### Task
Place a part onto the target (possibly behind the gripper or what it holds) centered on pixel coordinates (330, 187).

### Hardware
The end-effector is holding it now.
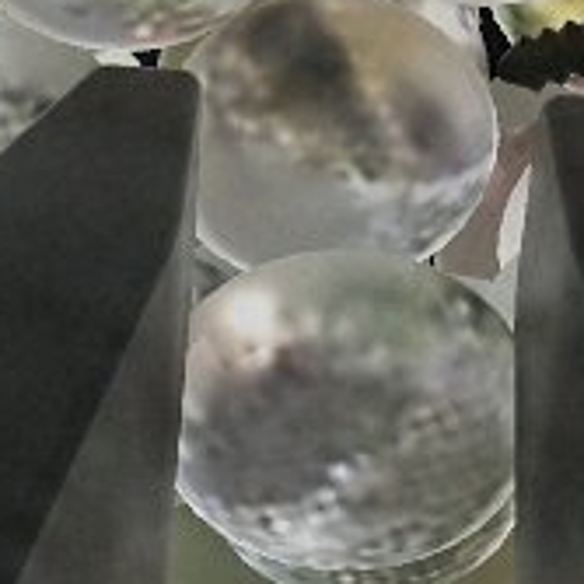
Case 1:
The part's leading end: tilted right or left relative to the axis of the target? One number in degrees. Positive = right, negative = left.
3
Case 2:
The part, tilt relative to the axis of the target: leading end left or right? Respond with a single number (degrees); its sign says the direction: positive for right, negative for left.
3
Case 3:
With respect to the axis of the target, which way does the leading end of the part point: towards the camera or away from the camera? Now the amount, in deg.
Away, 1°
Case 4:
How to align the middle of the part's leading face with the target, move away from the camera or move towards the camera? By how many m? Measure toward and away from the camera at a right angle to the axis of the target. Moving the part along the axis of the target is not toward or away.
0.000 m
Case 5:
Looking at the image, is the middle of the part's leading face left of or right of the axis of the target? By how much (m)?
0.000 m
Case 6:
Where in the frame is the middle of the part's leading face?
(345, 399)
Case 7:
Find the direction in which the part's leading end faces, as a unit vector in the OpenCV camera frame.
[-0.01, -0.56, 0.83]
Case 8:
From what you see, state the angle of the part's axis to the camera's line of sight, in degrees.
40°
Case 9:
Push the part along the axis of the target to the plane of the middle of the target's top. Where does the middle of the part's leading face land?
(332, 195)
